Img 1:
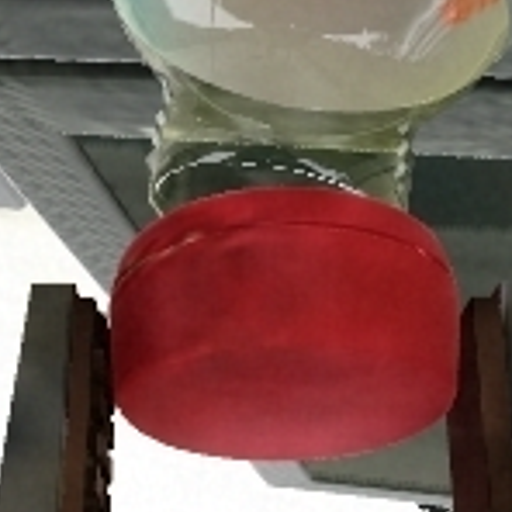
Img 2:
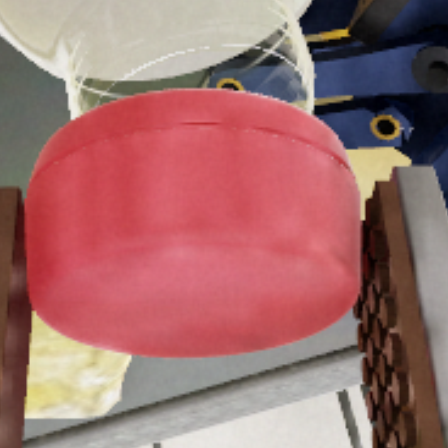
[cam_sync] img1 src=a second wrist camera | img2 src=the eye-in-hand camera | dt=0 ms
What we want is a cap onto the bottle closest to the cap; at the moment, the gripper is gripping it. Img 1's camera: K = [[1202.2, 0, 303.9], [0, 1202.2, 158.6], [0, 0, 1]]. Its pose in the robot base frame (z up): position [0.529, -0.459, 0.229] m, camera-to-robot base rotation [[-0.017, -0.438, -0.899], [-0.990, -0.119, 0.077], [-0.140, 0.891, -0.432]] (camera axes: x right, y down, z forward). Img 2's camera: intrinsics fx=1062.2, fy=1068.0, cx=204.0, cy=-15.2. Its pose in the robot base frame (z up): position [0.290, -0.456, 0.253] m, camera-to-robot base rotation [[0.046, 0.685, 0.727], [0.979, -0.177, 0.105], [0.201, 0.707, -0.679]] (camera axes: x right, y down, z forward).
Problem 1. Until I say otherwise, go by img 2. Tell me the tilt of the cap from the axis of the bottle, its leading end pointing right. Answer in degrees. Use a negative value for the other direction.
10
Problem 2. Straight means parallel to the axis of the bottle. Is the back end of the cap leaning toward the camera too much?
No
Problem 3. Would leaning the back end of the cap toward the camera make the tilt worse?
No
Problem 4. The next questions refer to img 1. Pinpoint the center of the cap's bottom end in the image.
[283, 263]
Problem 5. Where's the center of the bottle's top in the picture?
[272, 217]
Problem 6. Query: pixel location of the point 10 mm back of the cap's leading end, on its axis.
[285, 343]
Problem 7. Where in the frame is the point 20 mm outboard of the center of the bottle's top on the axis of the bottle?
[244, 382]
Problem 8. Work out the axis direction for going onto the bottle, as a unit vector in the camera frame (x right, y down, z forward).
[0.14, -0.89, 0.43]
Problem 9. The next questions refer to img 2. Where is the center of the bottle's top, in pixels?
[200, 123]
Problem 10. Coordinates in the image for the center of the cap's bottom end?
[191, 163]
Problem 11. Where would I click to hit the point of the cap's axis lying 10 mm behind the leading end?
[194, 241]
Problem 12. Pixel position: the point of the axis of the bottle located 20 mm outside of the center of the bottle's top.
[235, 265]
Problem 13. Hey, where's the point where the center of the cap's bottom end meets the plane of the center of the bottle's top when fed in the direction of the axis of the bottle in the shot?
[183, 126]
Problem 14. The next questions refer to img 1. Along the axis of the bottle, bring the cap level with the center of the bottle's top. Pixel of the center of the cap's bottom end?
[290, 219]
